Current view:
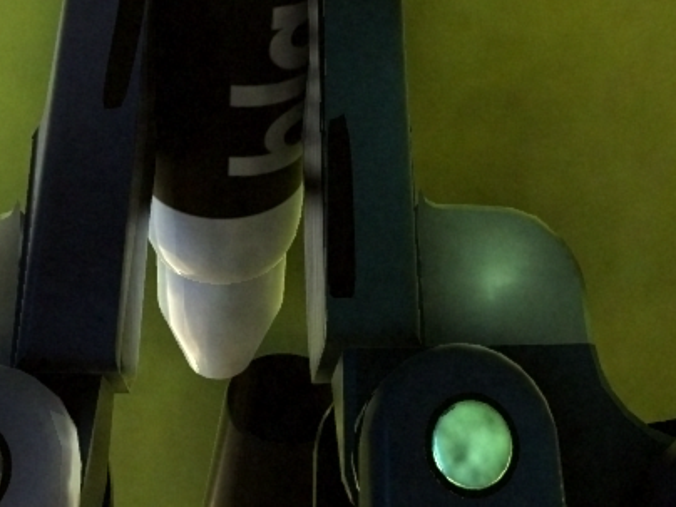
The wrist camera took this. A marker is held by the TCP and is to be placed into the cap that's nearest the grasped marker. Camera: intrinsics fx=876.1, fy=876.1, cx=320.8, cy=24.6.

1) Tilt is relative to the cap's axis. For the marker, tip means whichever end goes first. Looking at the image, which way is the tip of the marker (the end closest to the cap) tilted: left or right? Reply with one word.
right
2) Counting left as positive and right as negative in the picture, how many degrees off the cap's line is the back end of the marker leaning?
2.2°
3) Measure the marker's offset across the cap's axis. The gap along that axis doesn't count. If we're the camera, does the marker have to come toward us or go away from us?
toward us
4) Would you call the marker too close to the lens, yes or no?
No
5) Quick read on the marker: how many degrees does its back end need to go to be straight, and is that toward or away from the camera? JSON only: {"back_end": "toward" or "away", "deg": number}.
{"back_end": "away", "deg": 8.0}
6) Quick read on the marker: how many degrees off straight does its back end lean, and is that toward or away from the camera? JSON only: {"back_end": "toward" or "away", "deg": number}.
{"back_end": "toward", "deg": 8.0}
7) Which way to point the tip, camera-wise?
Toward the camera.
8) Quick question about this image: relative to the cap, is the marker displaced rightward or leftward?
It's displaced leftward.
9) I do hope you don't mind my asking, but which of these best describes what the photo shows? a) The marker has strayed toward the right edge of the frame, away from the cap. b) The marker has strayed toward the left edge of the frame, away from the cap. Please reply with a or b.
b
